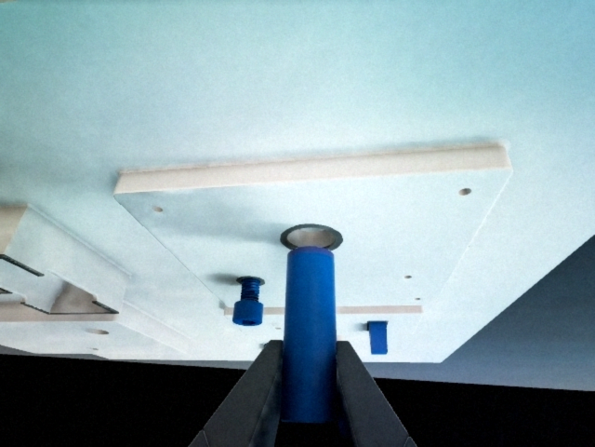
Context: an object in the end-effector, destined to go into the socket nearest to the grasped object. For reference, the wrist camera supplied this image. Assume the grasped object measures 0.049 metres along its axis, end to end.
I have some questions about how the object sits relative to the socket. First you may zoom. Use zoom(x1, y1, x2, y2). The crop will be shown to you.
zoom(130, 137, 440, 447)
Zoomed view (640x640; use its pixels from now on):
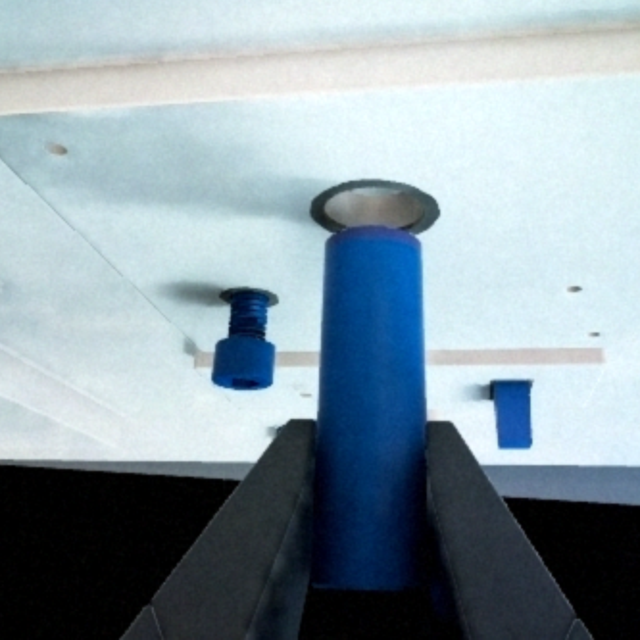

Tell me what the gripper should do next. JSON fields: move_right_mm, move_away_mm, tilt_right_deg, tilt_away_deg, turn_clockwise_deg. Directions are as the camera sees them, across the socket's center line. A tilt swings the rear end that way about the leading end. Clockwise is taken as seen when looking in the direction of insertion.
{"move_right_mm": 0.1, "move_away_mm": 0.2, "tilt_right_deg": 0, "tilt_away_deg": -2, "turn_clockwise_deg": 0}
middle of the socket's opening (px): (374, 212)
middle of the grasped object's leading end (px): (373, 244)
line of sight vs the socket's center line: 62 deg
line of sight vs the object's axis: 66 deg

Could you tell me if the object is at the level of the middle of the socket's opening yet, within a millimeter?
no
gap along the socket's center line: 6.0 mm
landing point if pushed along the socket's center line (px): (373, 211)
